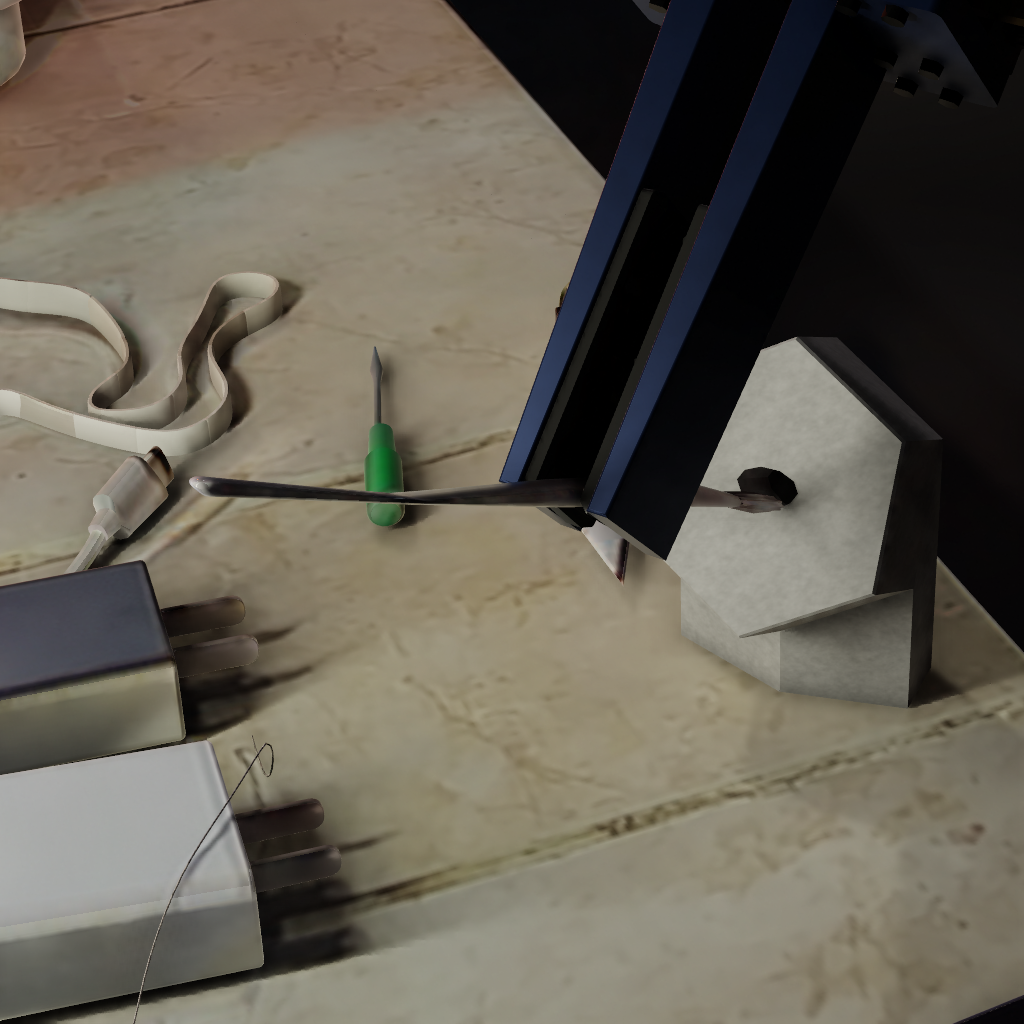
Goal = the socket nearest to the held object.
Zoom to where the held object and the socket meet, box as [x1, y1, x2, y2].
[710, 440, 850, 580]
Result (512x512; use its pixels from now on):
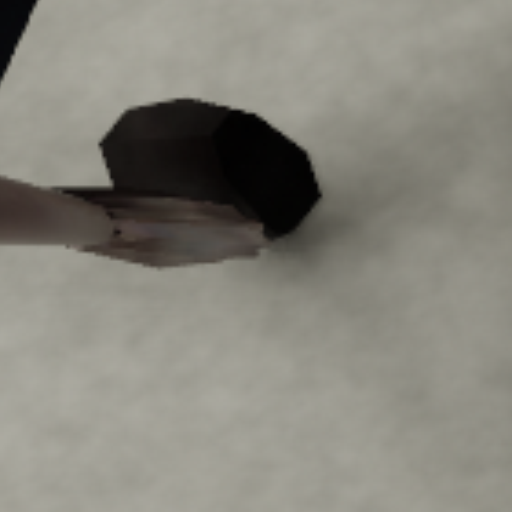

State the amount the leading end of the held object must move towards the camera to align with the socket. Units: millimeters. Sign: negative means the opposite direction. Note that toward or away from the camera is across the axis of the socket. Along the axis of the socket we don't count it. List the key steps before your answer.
Leading end at [218, 228], socket at [208, 178]
Gap along the axis ≈ 1.0 mm
Pushed straight in, it lands at [227, 228]
Its miss has a component of 14.6 px towards the camera
Scale that way ≈ 18.88 px/mm
Offset = 14.6 / 18.88 = 0.8 mm
So: -0.8

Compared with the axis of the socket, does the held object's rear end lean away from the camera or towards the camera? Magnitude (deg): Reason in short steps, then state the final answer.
If it were straight, the held object would be seen about 25° from end-on
It's seen about 24° from end-on
Its rear end leans 25 - 24 = 1° towards the camera, so its leading end points away from the camera
So: 1° towards

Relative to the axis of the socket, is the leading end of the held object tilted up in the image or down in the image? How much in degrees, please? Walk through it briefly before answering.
Leading end at [218, 228]
20 mm back along its center line: [42, 223]
If it were straight, that would be at [39, 245]
The difference has a component of 20.9 px up in the image
At about 21.46 px/mm, that's 20.9 / 21.46 = 1.0 mm
Its rear end leans asin(1.0 / 20) = 3° that way, so its leading end points down in the image
So: 3° down

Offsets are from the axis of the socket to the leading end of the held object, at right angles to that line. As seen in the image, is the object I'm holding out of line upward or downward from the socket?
downward

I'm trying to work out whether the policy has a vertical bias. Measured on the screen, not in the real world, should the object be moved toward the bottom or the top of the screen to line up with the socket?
Top

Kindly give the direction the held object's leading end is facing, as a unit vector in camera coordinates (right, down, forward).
[0.49, 0.01, 0.87]
